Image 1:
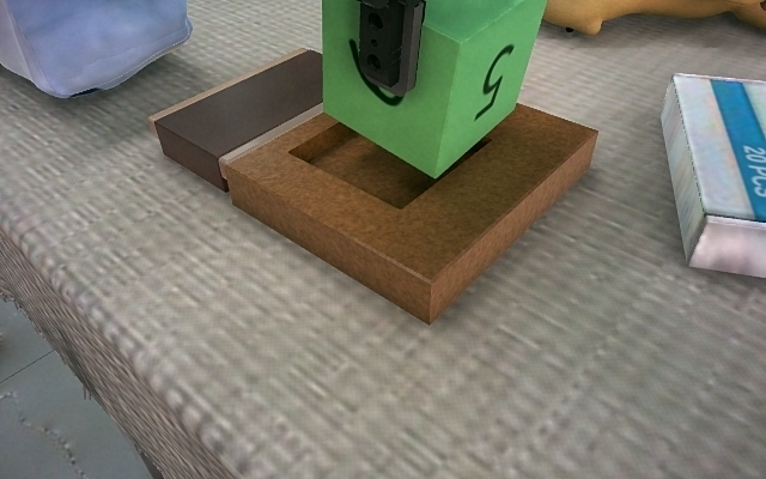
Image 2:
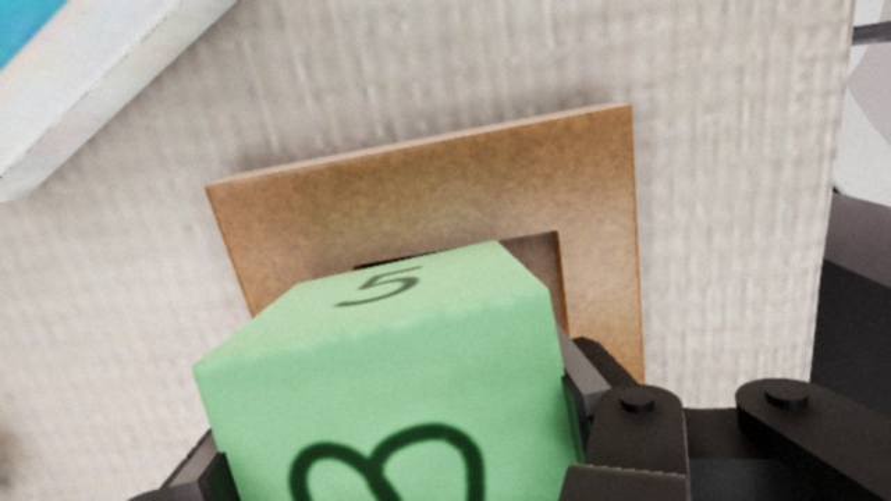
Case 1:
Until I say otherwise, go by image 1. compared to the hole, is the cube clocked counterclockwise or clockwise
counterclockwise

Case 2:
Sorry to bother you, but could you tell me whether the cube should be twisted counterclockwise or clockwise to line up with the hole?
Clockwise

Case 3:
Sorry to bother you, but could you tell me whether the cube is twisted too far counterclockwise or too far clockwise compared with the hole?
Counterclockwise

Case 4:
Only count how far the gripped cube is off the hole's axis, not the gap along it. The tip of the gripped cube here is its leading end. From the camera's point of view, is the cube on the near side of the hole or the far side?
The far side.

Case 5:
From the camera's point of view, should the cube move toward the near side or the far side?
Toward the near side.

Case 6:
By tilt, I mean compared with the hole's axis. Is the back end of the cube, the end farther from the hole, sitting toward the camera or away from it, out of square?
Toward the camera

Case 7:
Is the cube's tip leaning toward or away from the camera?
It's leaning away from the camera.

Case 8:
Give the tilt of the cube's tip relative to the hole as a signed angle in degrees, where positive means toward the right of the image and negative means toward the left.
-5°

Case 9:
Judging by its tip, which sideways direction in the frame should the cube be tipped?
Right

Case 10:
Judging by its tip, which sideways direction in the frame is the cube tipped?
Left

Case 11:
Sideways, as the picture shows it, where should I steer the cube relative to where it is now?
Further left

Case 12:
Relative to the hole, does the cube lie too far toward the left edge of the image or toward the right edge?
It lies too far toward the right edge.

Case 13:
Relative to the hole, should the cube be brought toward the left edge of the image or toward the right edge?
It should be brought toward the left edge.
